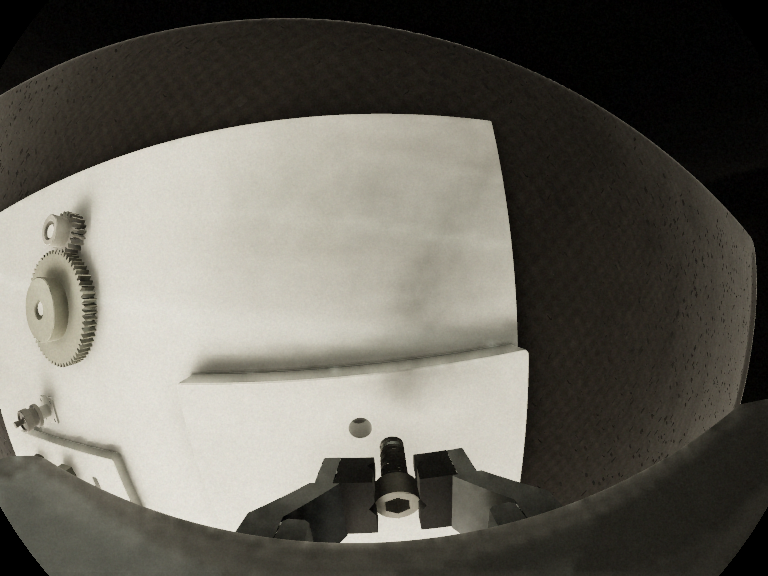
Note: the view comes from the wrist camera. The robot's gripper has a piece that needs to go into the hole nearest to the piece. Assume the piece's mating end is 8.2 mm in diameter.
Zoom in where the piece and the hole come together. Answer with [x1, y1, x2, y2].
[290, 380, 450, 540]
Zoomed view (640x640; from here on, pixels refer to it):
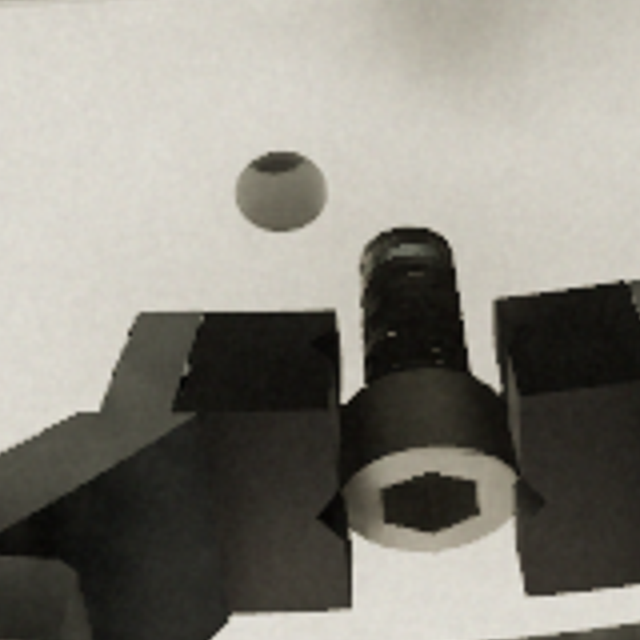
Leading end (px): (405, 257)
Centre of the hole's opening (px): (281, 192)
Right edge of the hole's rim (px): (327, 183)
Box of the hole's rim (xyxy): [235, 152, 327, 231]
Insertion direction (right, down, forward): [-0.13, 0.00, 0.99]
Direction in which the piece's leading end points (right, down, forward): [-0.04, -0.18, 0.98]
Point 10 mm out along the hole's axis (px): (288, 239)
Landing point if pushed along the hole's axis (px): (380, 179)
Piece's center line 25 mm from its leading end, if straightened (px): (462, 423)

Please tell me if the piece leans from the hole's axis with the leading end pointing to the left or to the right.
Right

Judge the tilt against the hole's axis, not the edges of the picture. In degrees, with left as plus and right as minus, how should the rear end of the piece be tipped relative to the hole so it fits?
-7°

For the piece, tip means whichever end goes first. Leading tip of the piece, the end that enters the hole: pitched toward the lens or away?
Toward the lens

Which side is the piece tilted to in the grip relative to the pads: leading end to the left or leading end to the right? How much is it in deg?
Left, 1°
